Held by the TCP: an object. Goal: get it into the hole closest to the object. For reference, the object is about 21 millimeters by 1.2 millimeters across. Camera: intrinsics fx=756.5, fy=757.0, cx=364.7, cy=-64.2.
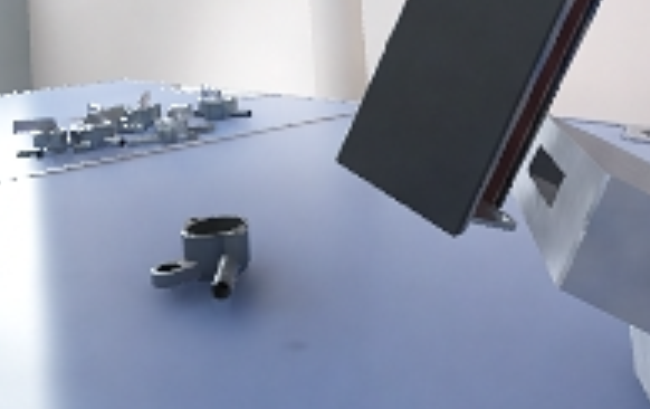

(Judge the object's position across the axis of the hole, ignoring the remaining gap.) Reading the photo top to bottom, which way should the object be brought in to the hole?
Toward the top
